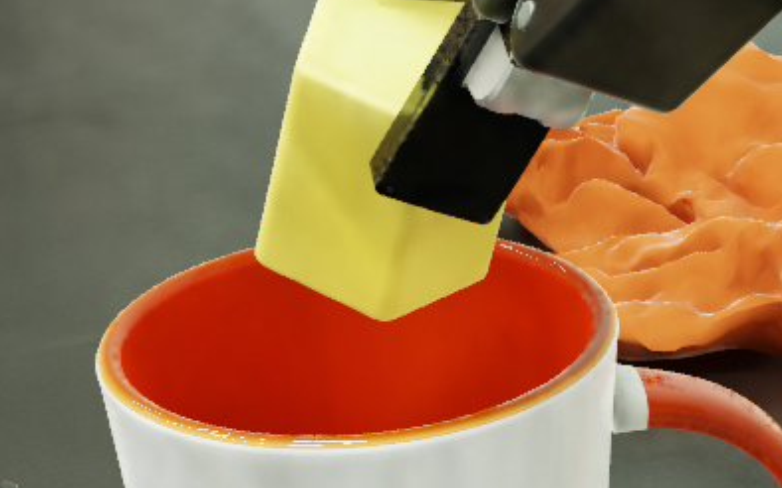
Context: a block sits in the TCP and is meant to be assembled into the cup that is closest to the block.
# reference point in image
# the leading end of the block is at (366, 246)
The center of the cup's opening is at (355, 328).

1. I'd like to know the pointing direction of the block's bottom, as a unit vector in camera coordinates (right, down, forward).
[-0.19, 0.78, 0.60]
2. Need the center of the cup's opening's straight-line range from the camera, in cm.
64.0 cm
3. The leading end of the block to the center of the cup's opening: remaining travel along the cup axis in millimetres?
16 mm
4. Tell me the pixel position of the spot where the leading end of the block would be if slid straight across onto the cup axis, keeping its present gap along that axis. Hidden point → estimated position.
(348, 243)
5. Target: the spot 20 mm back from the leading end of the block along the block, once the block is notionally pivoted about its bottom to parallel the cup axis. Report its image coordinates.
(356, 137)
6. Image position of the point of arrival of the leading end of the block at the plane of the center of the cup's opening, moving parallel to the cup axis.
(373, 331)
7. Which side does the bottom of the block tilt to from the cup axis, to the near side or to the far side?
far side
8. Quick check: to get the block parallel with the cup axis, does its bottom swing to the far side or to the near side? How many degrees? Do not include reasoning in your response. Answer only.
14° to the near side
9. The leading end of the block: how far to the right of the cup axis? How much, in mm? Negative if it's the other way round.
3
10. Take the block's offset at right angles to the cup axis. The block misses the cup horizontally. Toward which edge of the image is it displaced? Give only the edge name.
right
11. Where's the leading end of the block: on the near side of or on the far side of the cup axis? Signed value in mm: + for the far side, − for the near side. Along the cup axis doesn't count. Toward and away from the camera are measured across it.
-2
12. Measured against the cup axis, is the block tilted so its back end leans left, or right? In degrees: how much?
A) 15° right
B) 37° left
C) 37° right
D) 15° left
A
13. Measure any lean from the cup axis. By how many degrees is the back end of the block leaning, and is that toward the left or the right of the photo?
15°, toward the right.
